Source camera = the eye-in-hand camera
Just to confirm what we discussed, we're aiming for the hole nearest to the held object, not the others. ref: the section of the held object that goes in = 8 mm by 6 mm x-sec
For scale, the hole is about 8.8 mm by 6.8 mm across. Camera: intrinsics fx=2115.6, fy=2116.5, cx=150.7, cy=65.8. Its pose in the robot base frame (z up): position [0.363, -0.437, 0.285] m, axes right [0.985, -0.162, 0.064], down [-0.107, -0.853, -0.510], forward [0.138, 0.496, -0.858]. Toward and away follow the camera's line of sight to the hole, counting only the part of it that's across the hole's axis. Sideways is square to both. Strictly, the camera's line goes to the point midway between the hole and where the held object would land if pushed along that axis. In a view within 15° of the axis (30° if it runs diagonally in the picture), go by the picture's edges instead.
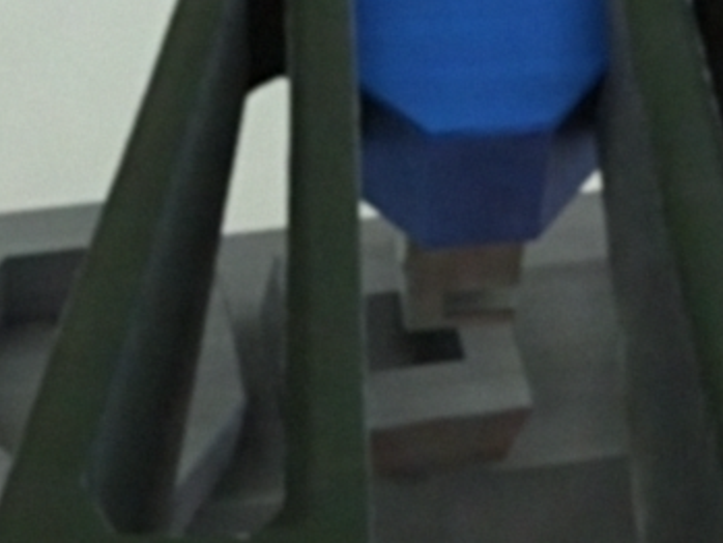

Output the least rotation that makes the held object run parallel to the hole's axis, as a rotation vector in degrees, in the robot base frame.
[-1, 10, 0]
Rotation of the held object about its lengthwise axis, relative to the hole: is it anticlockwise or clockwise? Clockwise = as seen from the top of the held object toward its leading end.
Clockwise
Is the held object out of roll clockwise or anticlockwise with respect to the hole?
Clockwise
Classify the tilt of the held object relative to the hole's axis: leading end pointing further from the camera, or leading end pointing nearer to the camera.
Further
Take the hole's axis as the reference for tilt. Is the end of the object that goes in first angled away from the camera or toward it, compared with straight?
away
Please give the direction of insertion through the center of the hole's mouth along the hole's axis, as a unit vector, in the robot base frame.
[0.00, 0.00, -1.00]
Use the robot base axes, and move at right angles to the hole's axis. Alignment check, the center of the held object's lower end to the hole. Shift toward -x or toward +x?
-x
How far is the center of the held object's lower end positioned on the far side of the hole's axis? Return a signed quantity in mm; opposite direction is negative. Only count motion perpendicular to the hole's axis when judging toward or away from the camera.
-2.4
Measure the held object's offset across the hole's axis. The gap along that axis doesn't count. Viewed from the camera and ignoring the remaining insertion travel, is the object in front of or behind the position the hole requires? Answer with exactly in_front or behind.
in_front
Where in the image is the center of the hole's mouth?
(403, 328)
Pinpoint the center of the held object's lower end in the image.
(455, 289)
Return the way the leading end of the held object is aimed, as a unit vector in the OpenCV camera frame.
[0.10, 0.47, 0.88]
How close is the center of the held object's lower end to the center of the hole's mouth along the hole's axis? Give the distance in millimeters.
14.3 mm
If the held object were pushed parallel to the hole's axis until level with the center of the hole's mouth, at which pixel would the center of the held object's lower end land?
(421, 366)
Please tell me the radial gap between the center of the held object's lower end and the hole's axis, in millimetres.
3.4 mm
